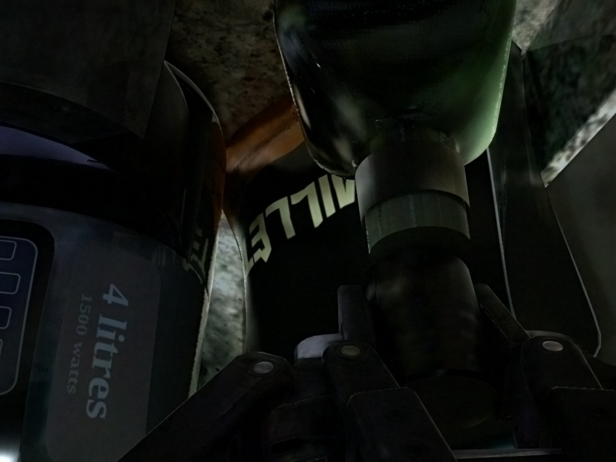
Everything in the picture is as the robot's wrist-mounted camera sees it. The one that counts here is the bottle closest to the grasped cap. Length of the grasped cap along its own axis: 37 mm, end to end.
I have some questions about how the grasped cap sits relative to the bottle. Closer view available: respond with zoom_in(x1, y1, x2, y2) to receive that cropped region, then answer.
zoom_in(260, 110, 580, 430)
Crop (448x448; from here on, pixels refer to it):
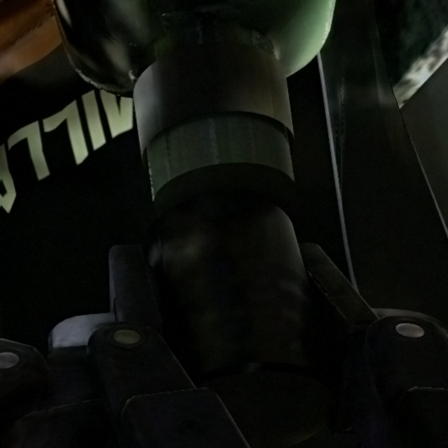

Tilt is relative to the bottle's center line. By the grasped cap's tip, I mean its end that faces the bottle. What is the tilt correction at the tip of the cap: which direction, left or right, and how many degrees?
Right, 2.8°

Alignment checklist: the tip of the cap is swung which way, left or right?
left

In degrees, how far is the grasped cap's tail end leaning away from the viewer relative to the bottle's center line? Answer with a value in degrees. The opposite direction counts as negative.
-13.8
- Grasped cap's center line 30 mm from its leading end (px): (241, 377)
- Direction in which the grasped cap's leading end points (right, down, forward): [-0.01, -0.71, 0.71]
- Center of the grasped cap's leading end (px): (216, 245)
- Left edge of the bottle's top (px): (153, 207)
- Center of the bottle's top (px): (223, 199)

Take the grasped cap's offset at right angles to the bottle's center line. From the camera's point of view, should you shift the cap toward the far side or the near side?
The near side

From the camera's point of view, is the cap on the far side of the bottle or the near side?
The far side
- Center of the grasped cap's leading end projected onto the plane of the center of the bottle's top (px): (213, 221)
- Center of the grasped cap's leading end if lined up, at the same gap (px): (227, 223)
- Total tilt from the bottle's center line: 14.1°
